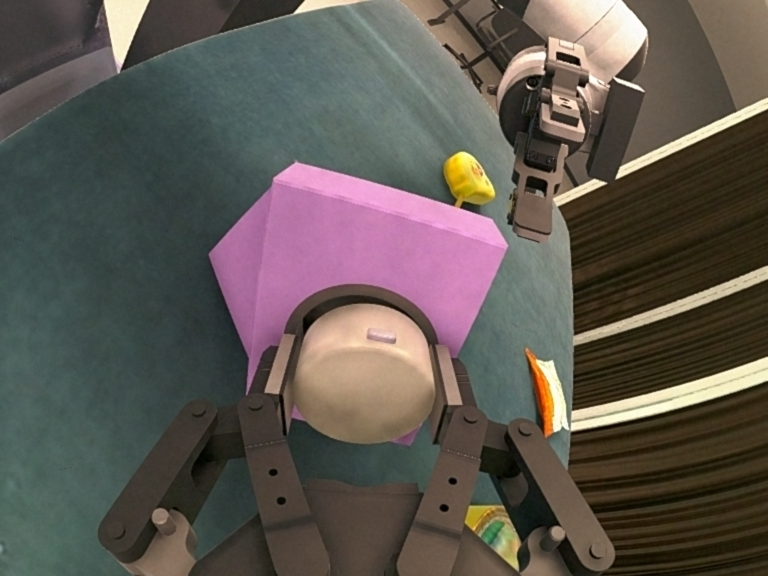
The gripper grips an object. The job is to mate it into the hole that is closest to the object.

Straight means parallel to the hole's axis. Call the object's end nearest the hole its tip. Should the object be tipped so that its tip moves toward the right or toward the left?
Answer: Its tip should move toward the right.

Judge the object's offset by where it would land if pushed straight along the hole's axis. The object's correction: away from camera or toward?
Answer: Away from the camera.

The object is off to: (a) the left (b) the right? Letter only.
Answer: b

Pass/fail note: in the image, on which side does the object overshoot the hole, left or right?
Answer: Right

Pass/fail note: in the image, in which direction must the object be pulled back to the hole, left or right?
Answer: Left
